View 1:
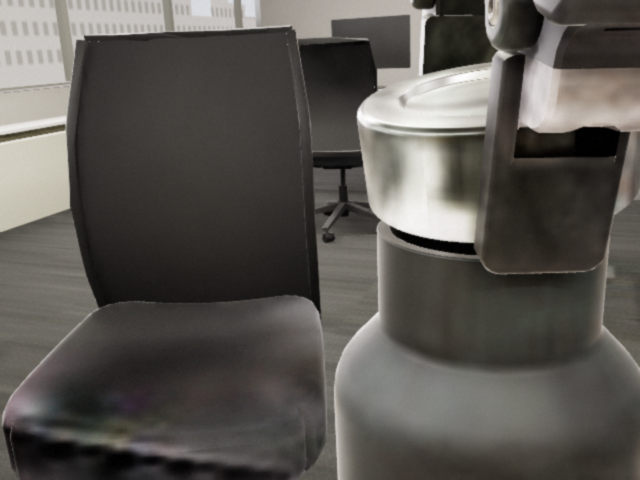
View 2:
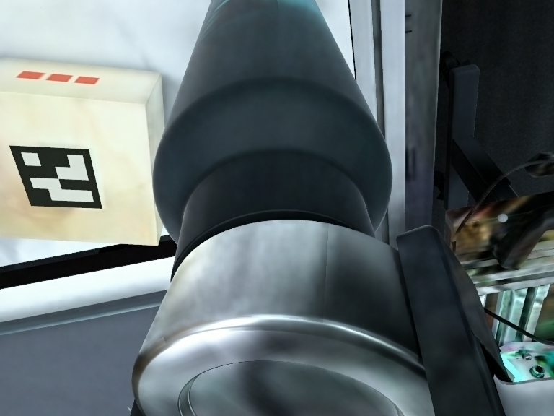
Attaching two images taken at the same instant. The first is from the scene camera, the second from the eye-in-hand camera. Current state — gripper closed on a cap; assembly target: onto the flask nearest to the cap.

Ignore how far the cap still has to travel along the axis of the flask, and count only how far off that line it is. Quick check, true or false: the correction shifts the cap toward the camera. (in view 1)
True

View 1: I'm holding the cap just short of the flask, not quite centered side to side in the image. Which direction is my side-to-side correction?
Leftward.

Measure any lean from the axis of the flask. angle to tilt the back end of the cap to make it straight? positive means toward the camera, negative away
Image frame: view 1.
-9.5°

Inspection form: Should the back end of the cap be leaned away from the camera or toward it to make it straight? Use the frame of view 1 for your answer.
The back end should be leaned 9.5° away from the camera.

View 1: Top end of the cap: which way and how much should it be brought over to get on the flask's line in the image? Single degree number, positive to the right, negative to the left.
4.4°

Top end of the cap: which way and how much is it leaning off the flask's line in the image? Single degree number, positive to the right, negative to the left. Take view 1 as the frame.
-4.4°
